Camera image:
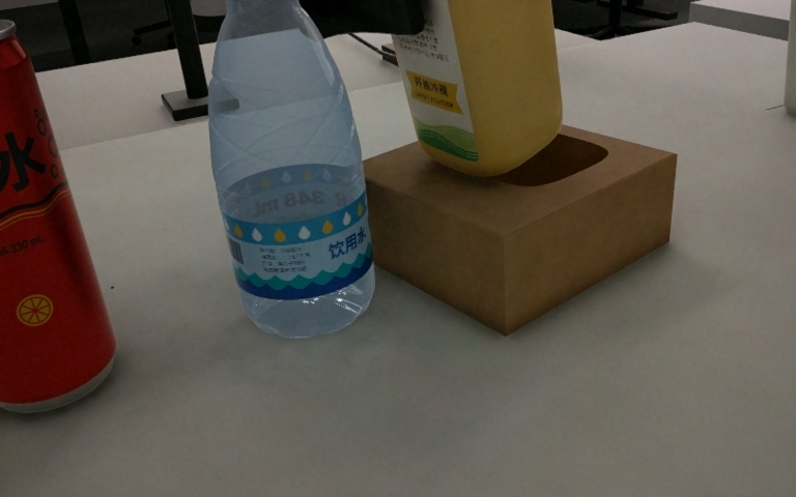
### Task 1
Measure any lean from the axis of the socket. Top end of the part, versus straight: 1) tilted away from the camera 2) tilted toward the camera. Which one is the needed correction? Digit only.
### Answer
1
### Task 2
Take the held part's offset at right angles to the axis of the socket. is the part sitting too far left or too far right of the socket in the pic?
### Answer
too far left
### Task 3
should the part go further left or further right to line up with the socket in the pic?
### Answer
further right
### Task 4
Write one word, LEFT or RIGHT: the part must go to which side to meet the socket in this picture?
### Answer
RIGHT
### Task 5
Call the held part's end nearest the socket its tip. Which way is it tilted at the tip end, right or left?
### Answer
right
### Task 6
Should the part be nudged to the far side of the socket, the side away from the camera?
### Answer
Yes
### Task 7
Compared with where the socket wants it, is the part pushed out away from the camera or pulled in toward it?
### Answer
Pulled in
